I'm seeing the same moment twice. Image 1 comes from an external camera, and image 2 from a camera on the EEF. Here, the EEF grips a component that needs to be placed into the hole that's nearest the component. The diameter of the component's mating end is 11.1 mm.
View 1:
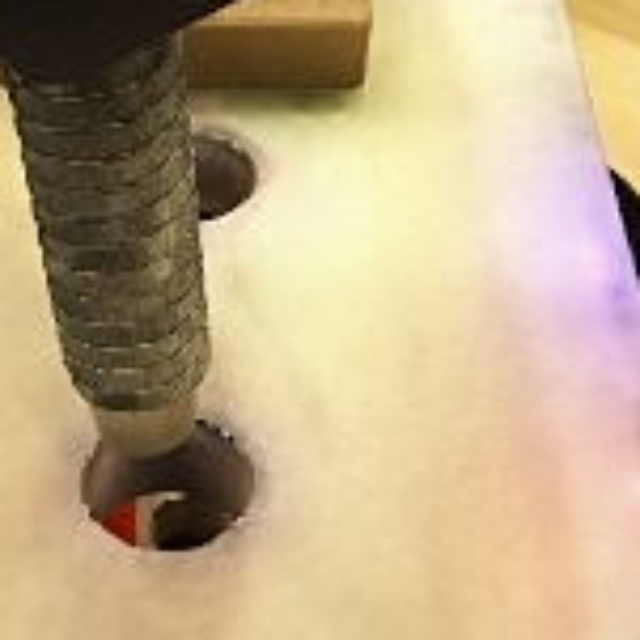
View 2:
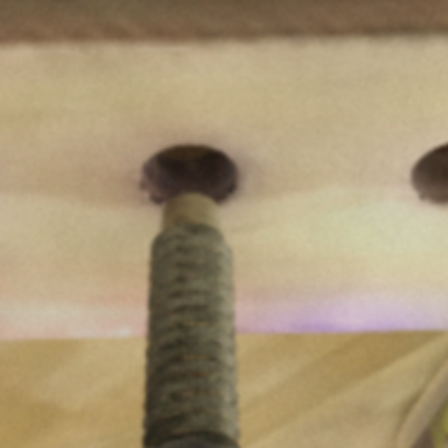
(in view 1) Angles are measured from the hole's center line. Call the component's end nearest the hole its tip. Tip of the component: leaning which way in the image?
Right
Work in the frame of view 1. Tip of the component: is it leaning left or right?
Right.
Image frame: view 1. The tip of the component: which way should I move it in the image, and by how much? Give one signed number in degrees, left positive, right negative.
4°
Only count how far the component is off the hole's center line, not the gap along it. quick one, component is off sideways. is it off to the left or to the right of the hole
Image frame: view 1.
to the left
